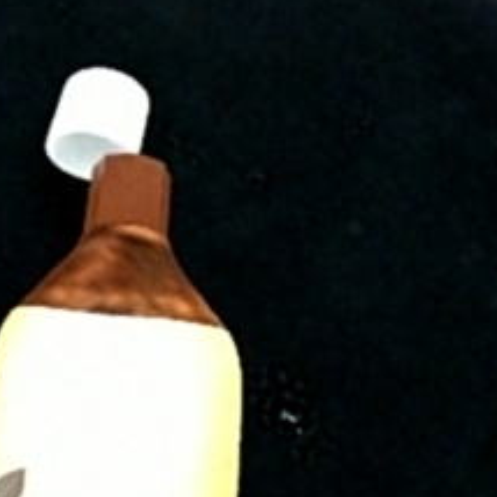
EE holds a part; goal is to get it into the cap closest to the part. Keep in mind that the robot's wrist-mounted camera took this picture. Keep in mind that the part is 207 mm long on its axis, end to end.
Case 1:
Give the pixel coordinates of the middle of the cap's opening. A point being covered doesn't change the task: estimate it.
(90, 156)

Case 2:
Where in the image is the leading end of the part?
(131, 172)

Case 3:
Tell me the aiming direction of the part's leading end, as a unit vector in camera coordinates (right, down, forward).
[0.07, -0.90, 0.43]

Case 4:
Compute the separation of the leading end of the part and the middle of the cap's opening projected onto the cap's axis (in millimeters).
7.0

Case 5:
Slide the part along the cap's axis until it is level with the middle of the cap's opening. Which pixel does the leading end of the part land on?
(136, 153)

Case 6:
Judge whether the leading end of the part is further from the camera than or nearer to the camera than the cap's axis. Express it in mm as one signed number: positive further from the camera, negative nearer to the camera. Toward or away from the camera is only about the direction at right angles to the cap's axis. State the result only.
-7.6

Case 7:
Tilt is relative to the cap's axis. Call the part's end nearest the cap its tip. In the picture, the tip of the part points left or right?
left
